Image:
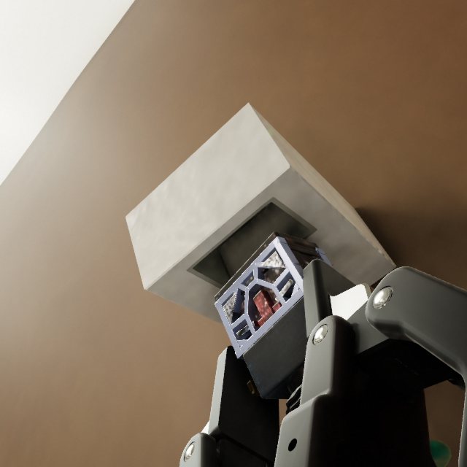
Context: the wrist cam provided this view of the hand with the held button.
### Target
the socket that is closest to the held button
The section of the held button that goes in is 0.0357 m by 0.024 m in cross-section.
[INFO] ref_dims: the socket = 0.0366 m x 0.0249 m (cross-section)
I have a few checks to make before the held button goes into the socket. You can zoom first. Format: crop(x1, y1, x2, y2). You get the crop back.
crop(170, 170, 400, 400)
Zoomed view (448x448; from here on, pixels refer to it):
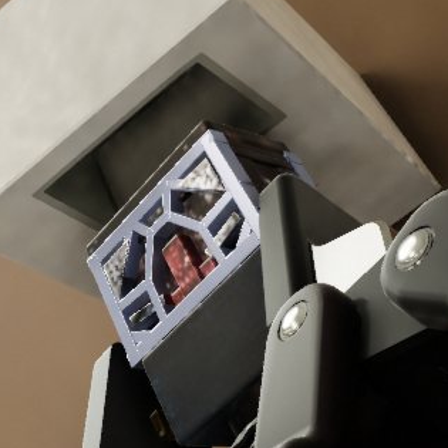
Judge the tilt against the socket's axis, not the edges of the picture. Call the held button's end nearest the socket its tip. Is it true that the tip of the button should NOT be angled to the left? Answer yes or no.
yes
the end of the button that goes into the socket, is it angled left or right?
left
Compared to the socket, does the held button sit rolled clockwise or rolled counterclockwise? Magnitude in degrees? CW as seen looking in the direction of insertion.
Counterclockwise, 11°
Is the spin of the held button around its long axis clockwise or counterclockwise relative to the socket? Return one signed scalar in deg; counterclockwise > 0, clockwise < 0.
11
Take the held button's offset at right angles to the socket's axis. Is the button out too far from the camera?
Yes
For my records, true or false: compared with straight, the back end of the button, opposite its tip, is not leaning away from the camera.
False
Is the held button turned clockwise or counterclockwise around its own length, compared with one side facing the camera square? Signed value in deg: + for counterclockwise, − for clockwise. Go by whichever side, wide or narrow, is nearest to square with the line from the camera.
29
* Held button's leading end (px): (183, 194)
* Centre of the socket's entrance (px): (161, 154)
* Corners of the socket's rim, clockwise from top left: (41, 191), (200, 57), (276, 119), (127, 238)
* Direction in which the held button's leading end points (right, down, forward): [-0.38, -0.69, 0.61]
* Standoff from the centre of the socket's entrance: 0.0039 m
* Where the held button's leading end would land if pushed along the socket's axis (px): (175, 178)
